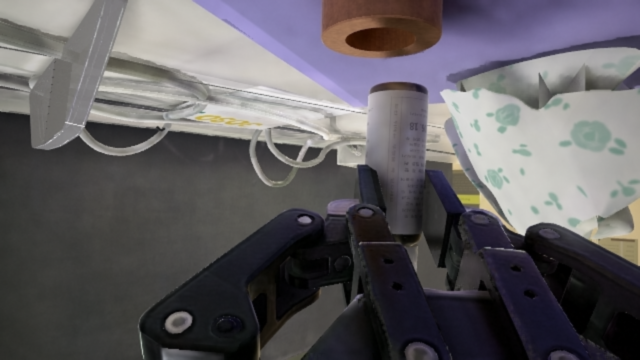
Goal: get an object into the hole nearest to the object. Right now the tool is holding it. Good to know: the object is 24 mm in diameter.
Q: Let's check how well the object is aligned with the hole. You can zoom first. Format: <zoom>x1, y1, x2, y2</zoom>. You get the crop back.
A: <zoom>210, 0, 560, 350</zoom>
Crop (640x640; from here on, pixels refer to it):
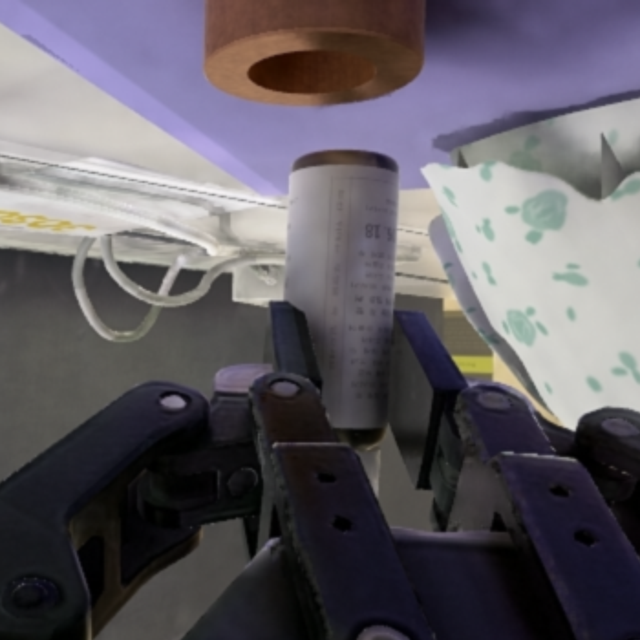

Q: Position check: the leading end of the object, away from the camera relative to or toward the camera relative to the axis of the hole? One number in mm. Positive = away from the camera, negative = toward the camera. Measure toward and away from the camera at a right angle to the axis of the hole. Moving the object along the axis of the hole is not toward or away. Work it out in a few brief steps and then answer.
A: Leading end at [345, 160], hole at [311, 73]
Gap along the axis ≈ 12.8 mm
Pushed straight in, it lands at [346, 102]
Its miss has a component of 29.8 px away from the camera
Scale that way ≈ 1.54 px/mm
Offset = 29.8 / 1.54 = 19.4 mm
=> 19.4

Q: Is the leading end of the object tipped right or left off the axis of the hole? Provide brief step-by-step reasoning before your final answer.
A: Leading end at [345, 160]
50 mm back along its center line: [333, 386]
If it were straight, that would be at [340, 386]
The difference has a component of 7.0 px left
At about 4.61 px/mm, that's 7.0 / 4.61 = 1.5 mm
Its rear end leans asin(1.5 / 50) = 2° that way, so its leading end points right
=> right

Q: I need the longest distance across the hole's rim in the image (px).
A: 129 px

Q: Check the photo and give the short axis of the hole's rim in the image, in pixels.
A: 44 px

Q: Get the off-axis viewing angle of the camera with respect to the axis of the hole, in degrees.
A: 71 degrees

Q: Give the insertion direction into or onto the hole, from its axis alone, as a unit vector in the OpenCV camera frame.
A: [0.02, -1.00, 0.01]
